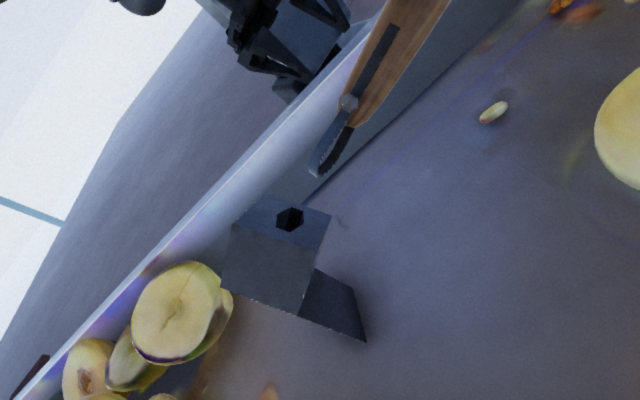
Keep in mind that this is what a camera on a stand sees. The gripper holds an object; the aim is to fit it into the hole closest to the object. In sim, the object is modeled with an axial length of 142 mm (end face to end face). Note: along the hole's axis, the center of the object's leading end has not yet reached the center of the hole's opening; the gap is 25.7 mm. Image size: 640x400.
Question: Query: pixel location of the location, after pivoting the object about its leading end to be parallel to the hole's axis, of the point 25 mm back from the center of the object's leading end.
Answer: [332, 112]
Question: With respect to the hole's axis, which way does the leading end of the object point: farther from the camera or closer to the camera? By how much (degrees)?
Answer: 5° closer
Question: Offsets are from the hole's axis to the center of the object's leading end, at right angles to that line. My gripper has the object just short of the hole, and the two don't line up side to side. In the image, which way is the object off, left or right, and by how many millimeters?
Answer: Right, 5.0 mm
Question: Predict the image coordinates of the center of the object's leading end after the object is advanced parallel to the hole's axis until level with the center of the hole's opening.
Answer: [299, 230]
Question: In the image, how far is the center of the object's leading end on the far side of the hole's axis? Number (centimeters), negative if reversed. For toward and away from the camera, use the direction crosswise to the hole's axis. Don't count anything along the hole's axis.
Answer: -0.84
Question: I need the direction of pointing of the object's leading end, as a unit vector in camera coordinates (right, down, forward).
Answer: [-0.50, 0.82, 0.28]
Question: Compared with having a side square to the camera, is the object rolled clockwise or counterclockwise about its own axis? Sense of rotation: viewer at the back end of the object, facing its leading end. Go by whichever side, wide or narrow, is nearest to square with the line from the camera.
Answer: Clockwise
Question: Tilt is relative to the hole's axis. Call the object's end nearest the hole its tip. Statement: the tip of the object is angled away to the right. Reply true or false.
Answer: false
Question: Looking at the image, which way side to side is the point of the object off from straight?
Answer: Left
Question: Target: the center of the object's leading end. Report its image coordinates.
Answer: [314, 175]
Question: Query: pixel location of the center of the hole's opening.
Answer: [290, 218]
